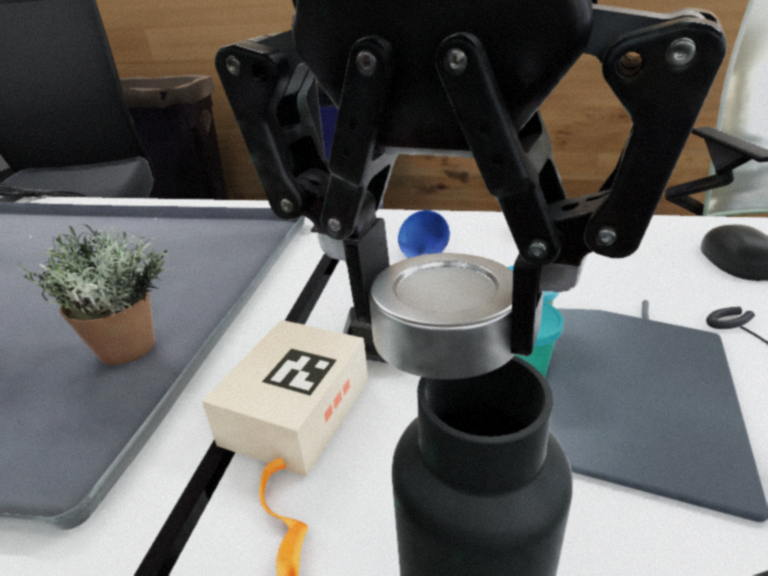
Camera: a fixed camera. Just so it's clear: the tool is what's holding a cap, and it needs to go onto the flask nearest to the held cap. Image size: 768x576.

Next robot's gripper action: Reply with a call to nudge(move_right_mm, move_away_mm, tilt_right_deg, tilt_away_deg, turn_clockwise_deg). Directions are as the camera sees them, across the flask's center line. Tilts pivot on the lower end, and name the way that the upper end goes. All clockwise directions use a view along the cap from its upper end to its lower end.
nudge(14.6, -18.3, 1, -4, 0)
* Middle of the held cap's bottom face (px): (445, 334)
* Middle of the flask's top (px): (483, 390)
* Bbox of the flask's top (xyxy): [416, 347, 552, 443]
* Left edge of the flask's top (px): (416, 386)
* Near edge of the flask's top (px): (485, 443)
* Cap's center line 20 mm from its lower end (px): (445, 288)
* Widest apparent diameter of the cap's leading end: 148 px
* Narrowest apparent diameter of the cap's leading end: 83 px
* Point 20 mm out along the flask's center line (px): (486, 347)
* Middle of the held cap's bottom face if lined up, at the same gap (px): (485, 367)
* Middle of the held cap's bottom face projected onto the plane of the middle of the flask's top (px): (445, 356)
